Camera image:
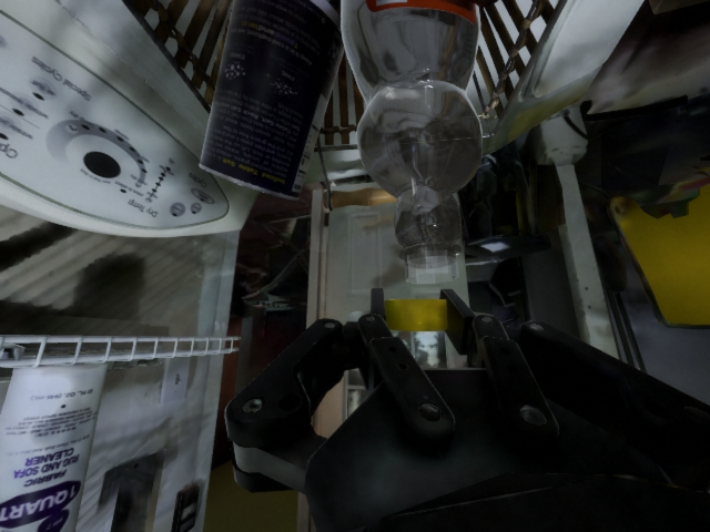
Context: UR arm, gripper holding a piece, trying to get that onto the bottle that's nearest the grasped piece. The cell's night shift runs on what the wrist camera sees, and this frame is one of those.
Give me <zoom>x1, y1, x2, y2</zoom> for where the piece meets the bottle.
<zoom>360, 220, 500, 360</zoom>
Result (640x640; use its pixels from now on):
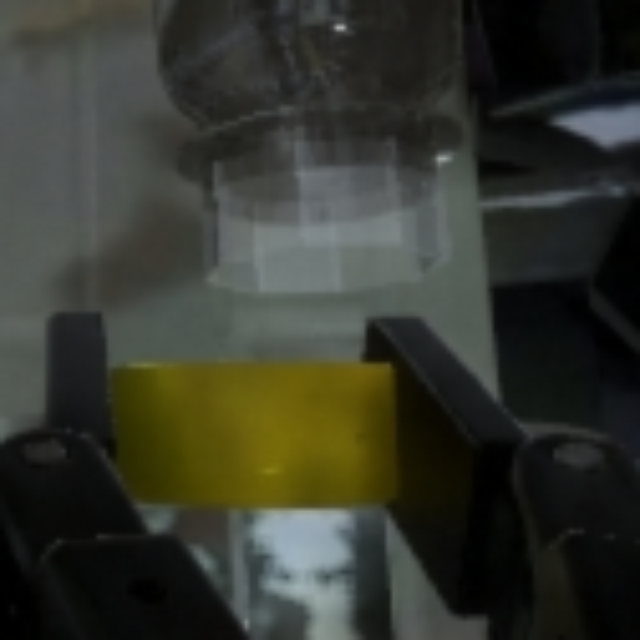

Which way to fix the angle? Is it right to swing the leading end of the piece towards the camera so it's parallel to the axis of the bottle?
no

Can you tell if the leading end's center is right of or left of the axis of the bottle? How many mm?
left, 9.9 mm

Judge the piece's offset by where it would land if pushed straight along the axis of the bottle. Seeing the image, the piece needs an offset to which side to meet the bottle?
The right

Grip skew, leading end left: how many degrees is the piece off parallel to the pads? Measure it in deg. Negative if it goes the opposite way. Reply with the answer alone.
1

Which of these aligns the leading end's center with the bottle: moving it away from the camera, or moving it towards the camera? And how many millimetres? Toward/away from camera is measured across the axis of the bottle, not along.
Unclear from this view: probably between 13.0 mm towards and 0.0 mm. A closer look or another angle would help.
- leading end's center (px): [247, 367]
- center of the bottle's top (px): [324, 272]
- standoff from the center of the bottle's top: 10.7 mm
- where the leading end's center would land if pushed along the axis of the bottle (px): [243, 283]
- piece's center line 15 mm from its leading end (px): [252, 489]

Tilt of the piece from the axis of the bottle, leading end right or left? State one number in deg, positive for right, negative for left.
1
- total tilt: 6°
